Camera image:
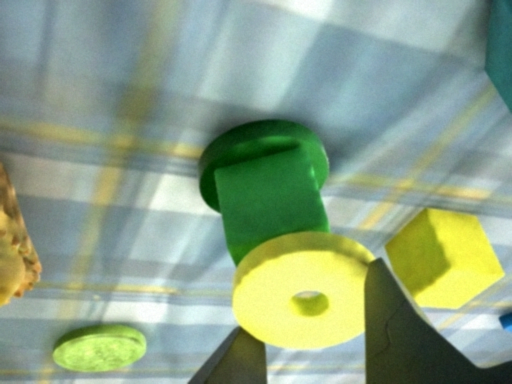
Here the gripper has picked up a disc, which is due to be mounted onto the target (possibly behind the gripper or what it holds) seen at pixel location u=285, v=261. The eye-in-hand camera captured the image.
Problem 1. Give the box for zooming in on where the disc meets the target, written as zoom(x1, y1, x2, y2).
zoom(210, 124, 470, 384)
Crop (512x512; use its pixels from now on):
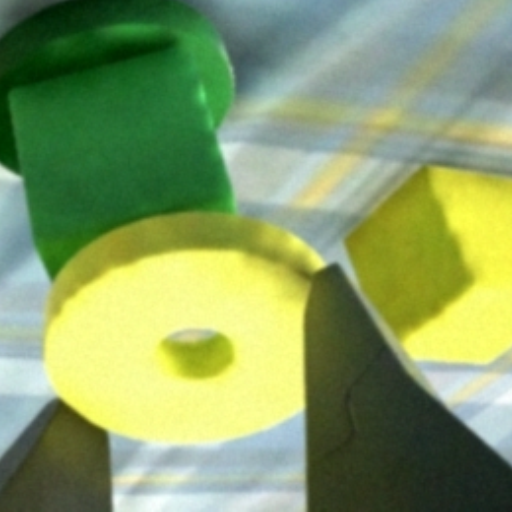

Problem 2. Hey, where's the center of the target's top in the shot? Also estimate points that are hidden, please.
(148, 270)

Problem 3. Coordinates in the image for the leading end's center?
(189, 314)

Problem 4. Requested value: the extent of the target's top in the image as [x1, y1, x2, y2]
[31, 194, 251, 335]

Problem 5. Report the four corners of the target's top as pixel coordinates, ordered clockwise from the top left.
(31, 246), (235, 194), (251, 291), (73, 335)

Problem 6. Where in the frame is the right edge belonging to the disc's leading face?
(336, 292)

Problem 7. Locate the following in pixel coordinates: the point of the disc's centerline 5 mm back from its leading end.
(192, 340)

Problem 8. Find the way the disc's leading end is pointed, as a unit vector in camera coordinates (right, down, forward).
[-0.02, -0.64, 0.77]

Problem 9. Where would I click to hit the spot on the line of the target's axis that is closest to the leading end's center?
(159, 316)

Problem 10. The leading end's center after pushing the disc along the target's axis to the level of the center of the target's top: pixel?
(178, 268)

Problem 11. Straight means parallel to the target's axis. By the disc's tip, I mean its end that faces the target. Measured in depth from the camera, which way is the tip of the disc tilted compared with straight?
Away from the camera

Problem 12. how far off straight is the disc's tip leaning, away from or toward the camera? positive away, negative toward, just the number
+14.2°

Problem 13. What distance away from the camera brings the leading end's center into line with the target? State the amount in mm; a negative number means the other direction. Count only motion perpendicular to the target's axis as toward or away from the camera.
-1.7

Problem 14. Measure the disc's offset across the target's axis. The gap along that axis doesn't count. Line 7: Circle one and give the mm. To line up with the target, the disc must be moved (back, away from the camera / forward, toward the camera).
Forward, toward the camera, 1.7 mm

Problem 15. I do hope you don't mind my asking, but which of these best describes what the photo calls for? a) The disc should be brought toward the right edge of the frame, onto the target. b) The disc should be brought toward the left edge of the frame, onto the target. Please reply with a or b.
b

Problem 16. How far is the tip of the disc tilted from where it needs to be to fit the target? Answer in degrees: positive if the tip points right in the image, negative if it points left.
+6.3°

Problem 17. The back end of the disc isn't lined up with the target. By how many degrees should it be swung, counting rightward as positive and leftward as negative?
+6.3°

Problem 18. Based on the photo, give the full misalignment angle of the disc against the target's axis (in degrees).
15.5°
